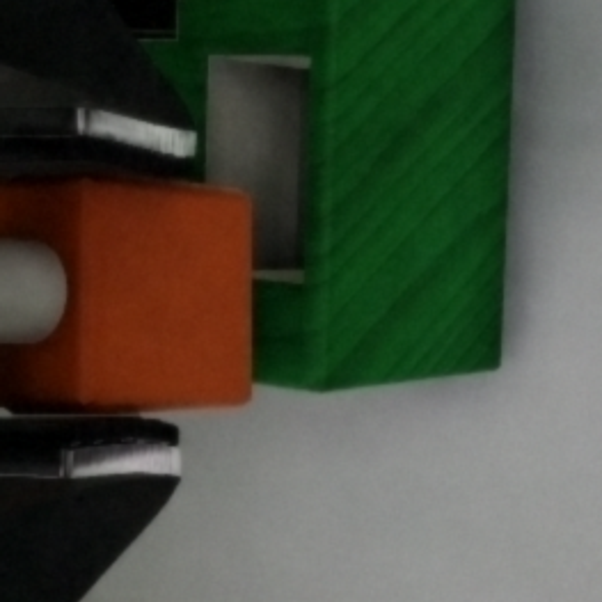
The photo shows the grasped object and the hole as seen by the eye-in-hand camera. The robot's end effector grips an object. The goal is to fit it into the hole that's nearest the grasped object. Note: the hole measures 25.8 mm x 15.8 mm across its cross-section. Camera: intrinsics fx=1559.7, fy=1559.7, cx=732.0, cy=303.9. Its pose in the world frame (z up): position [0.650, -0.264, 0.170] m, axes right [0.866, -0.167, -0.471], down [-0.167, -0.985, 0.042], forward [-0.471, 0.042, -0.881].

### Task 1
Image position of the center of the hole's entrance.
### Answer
[250, 167]

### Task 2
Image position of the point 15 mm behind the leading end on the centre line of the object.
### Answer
[108, 295]

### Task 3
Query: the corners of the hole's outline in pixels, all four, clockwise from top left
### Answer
[201, 52], [307, 52], [300, 286], [195, 275]

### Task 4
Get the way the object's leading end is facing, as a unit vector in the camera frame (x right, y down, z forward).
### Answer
[0.45, 0.03, 0.89]

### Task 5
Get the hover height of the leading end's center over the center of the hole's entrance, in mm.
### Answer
8.6

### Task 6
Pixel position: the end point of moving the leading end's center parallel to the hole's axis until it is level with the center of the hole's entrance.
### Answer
[273, 297]

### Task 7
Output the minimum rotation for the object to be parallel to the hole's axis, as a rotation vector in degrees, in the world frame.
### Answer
[4, -2, 0]

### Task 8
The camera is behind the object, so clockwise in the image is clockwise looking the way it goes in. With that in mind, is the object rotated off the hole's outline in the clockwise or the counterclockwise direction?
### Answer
It's rotated off in the counterclockwise direction.

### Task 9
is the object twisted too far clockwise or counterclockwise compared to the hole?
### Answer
counterclockwise

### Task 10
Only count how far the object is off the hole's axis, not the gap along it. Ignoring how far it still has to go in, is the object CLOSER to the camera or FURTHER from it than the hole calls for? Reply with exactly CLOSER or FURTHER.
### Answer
CLOSER

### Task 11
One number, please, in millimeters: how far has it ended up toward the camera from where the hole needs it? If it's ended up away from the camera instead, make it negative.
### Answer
+3.3 mm

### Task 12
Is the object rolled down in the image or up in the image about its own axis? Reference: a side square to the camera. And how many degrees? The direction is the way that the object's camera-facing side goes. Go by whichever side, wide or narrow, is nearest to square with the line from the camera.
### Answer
4° up

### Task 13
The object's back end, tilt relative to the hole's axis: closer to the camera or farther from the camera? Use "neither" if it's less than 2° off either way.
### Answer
neither

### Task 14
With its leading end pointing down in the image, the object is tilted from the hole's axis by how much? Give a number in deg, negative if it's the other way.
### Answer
4

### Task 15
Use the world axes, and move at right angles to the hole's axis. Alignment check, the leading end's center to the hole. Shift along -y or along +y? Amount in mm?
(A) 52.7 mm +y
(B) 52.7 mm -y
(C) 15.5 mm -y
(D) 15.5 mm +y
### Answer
D

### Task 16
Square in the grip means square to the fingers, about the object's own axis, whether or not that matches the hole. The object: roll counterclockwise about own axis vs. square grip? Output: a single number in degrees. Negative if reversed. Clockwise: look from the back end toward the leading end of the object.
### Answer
3
